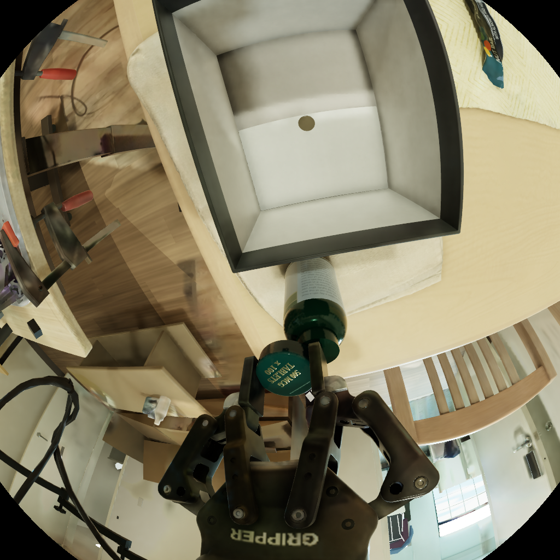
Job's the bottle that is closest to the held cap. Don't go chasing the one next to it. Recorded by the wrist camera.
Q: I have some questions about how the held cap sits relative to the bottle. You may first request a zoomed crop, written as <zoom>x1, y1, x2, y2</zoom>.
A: <zoom>210, 270, 390, 450</zoom>
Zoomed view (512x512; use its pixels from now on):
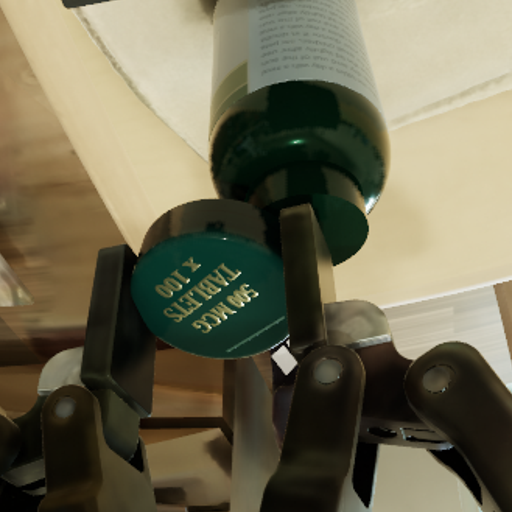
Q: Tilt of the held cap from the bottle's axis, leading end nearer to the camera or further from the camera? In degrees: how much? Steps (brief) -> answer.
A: If it were straight, the held cap would be seen about 53° from end-on
It's seen about 40° from end-on
Its back end leans 53 - 40 = 13° nearer to the camera, so its leading end points further from the camera
Answer: further, 13°
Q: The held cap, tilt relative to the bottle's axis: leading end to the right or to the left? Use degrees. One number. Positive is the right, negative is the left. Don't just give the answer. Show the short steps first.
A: Leading end at (222, 264)
10 mm back along its center line: (217, 292)
If it were straight, that would be at (221, 298)
The difference has a component of 3.5 px to the left
At about 4.37 px/mm, that's 3.5 / 4.37 = 0.8 mm
Its back end leans asin(0.8 / 10) = 5° that way, so its leading end points to the right
Answer: 5
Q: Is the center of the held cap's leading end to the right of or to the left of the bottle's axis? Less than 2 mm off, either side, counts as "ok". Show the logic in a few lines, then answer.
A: Leading end at (222, 264), bottle at (307, 235)
Gap along the axis ≈ 6.6 mm
Pushed straight on, it lands at (223, 243)
Its miss has a component of 84.4 px to the left
Scale that way ≈ 4.09 px/mm
Offset = 84.4 / 4.09 = 20.6 mm
Answer: left
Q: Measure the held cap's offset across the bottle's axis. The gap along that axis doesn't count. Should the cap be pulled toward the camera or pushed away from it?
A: pulled
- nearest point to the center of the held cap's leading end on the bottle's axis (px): (309, 256)
